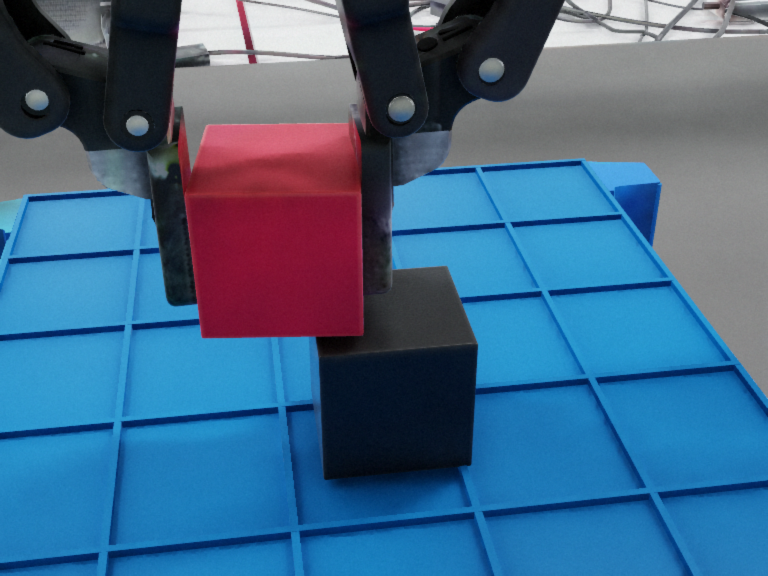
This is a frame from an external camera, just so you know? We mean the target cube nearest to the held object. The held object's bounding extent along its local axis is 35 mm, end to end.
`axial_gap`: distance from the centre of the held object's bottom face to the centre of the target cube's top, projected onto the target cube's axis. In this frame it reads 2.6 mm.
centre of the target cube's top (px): (387, 307)
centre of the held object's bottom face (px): (287, 294)
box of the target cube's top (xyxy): [304, 264, 479, 357]
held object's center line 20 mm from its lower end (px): (282, 217)
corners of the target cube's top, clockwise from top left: (304, 274), (448, 264), (479, 344), (318, 357)
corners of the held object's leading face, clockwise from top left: (219, 257), (362, 255), (363, 336), (201, 339)
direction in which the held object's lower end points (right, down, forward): [0.00, 0.85, 0.53]
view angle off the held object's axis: 58°
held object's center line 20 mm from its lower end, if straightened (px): (282, 217)
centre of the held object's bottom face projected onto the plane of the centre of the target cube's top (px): (287, 304)
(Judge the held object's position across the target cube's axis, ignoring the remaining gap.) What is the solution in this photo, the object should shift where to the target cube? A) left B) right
B
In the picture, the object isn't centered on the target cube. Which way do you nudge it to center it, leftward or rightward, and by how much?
Rightward, 23 mm
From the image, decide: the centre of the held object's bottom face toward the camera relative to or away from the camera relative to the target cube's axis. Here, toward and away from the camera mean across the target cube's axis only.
away
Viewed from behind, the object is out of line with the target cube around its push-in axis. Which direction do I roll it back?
Counterclockwise
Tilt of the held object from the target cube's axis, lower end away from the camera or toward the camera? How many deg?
1° away
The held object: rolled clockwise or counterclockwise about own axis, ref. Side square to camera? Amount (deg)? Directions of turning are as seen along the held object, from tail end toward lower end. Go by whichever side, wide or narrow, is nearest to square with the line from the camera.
5° clockwise
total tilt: 1°
